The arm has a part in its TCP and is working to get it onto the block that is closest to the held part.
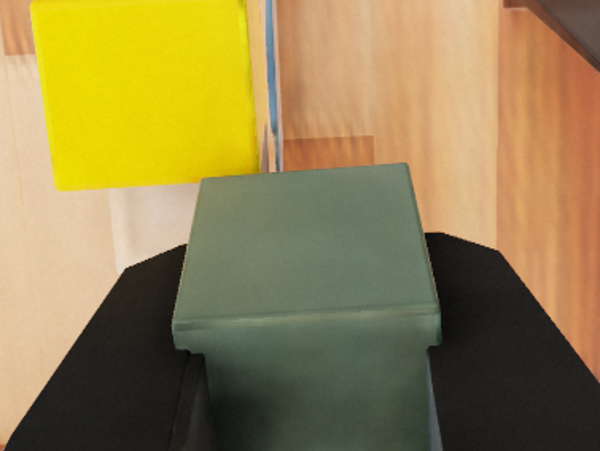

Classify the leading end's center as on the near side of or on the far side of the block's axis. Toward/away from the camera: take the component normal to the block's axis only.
Near side
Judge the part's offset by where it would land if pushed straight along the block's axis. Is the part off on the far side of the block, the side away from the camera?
No
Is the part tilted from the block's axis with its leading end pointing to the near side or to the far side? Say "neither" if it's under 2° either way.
Near side
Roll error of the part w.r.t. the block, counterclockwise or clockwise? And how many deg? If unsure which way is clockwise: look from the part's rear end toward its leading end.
Counterclockwise, 2°
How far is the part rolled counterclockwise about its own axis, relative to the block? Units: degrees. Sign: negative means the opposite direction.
2
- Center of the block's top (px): x=189, y=194
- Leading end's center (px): x=312, y=259
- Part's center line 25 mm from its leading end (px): x=315, y=400
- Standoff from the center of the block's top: 31.9 mm
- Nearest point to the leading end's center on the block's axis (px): x=163, y=299
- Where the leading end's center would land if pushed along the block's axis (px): x=308, y=162
